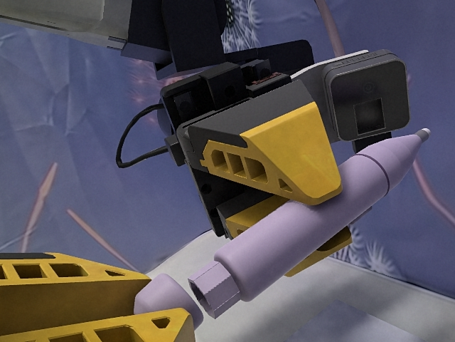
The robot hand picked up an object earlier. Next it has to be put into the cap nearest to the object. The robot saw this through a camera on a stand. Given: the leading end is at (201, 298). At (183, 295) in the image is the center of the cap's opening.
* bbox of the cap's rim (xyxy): [165, 274, 202, 315]
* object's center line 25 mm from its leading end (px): (255, 258)
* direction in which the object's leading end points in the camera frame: [-0.79, 0.47, -0.39]
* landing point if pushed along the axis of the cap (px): (192, 307)

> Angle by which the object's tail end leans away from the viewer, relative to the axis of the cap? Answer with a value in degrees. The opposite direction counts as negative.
1

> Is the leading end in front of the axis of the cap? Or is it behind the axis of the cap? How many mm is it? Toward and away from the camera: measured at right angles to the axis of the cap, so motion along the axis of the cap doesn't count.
Can't tell exactly from this view: somewhere between 0.0 mm and 10.0 mm behind. A closer look or another angle would help.

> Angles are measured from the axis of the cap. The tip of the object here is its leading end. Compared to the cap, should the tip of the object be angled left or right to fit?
Right.

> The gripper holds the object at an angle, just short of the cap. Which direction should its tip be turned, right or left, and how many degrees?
Right, 9 degrees
